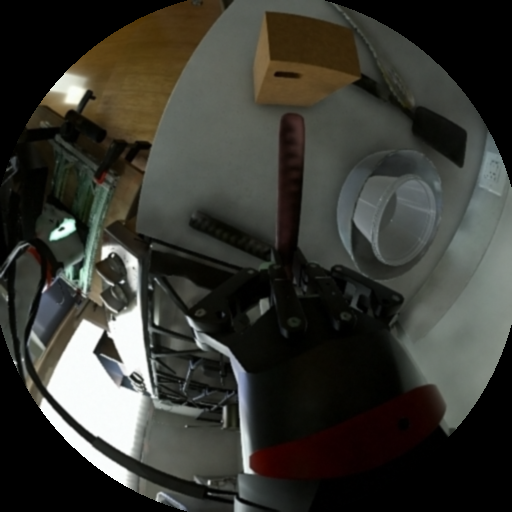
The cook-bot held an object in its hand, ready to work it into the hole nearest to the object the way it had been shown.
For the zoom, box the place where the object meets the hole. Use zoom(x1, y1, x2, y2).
zoom(180, 50, 340, 210)
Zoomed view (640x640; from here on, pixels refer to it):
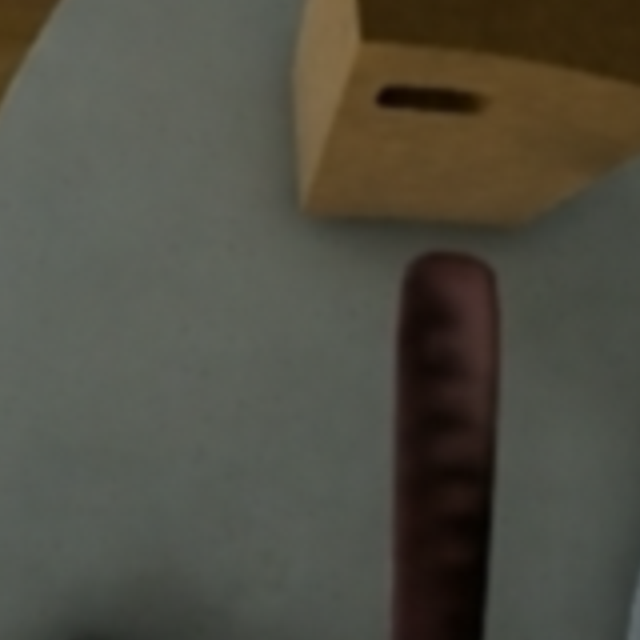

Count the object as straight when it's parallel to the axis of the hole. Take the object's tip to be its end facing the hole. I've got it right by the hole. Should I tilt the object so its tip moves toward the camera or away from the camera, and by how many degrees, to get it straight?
Tip away from the camera, 4°

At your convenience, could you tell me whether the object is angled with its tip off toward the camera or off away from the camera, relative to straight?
Toward

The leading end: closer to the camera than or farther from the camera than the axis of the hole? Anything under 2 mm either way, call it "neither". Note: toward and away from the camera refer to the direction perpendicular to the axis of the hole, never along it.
neither

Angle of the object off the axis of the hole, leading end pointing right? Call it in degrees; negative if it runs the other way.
1

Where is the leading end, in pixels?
(446, 253)

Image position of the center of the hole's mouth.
(434, 100)

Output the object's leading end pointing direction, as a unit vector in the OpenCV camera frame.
[-0.03, -0.82, -0.57]

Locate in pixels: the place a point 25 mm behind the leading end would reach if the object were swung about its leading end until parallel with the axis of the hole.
(451, 381)
